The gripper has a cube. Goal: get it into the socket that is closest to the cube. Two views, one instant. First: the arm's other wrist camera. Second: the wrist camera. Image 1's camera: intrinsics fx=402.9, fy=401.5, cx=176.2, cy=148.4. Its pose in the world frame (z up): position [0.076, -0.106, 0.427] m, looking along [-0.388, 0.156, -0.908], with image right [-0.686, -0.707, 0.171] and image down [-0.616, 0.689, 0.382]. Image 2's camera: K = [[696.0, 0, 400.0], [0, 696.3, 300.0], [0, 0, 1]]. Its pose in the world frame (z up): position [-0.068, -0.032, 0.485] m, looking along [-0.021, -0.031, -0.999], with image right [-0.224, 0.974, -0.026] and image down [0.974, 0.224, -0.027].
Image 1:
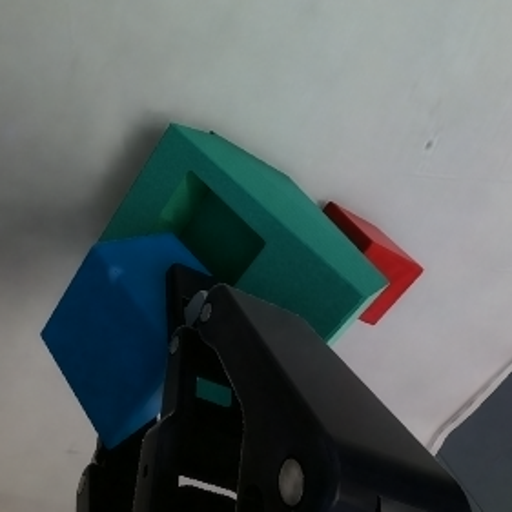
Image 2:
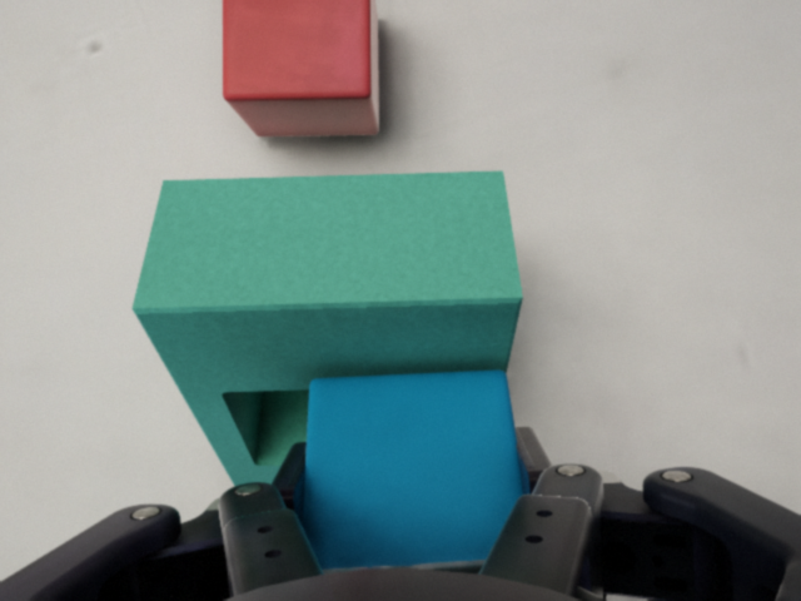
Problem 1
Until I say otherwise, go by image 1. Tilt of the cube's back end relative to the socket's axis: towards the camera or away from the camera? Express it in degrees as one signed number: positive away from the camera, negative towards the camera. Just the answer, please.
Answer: -1
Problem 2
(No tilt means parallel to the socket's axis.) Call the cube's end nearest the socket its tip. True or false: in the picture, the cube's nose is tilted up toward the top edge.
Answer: True
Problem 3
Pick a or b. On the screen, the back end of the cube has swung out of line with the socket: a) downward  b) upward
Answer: a
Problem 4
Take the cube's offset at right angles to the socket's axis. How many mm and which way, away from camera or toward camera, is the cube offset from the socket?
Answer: 13 mm away from the camera.
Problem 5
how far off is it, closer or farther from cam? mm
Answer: farther, 13 mm
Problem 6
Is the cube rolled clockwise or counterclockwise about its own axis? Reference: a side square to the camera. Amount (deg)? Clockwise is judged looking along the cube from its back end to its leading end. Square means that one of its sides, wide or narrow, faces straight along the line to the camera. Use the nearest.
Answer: Counterclockwise, 25 degrees
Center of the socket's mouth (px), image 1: (195, 245)
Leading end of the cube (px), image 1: (179, 309)
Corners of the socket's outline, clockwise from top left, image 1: (189, 168), (267, 243), (201, 328), (138, 247)
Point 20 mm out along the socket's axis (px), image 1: (168, 248)
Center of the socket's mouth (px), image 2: (324, 430)
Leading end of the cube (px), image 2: (409, 420)
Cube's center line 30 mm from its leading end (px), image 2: (414, 525)
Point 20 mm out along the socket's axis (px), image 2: (321, 495)
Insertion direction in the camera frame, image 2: [-0.02, -0.81, 0.58]
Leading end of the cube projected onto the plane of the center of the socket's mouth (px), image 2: (409, 406)
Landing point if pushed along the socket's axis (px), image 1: (184, 307)
